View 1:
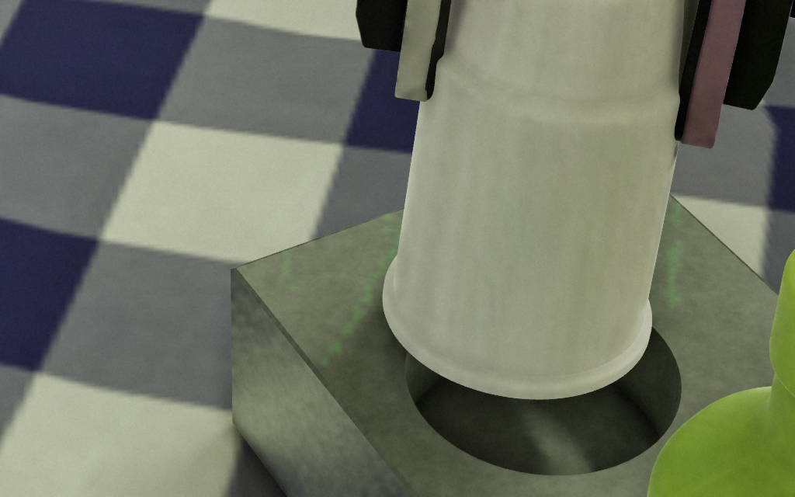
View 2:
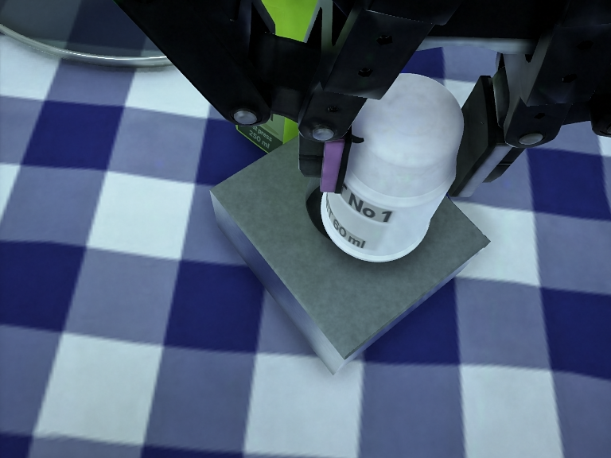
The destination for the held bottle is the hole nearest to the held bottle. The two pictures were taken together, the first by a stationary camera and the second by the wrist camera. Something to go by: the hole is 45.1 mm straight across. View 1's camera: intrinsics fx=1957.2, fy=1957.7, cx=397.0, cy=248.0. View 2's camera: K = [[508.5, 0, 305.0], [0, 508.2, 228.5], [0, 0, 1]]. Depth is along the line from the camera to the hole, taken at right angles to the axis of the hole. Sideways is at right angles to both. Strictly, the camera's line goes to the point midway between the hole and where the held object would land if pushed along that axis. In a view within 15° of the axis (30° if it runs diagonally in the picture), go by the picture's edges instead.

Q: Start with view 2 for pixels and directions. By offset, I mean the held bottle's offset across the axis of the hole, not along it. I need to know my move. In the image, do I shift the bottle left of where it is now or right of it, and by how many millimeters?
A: Left of it, 7.9 mm
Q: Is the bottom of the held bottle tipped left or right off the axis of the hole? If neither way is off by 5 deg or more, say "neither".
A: neither
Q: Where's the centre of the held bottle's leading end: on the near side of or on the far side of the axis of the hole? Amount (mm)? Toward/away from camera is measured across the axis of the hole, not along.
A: near side, 5.2 mm
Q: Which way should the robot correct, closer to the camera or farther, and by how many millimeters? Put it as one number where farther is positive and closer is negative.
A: +5.2 mm
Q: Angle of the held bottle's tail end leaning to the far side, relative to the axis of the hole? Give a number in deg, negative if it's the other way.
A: -4.6
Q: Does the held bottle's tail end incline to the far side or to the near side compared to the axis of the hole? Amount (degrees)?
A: near side, 4.6 deg
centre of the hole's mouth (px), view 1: (543, 373)
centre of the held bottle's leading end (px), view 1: (516, 310)
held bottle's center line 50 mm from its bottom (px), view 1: (561, 50)
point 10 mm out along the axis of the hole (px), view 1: (549, 328)
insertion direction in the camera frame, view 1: [-0.05, 0.76, 0.65]
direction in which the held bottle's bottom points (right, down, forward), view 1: [-0.10, 0.79, 0.60]
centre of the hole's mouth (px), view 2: (358, 200)
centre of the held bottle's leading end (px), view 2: (375, 210)
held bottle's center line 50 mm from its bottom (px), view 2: (398, 149)
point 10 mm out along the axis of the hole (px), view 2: (362, 188)
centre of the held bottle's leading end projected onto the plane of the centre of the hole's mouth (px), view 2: (372, 216)
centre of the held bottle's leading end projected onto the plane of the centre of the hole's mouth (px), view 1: (513, 337)
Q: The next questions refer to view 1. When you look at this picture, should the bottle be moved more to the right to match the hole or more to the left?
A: right
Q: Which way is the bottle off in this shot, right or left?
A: It's off to the left.
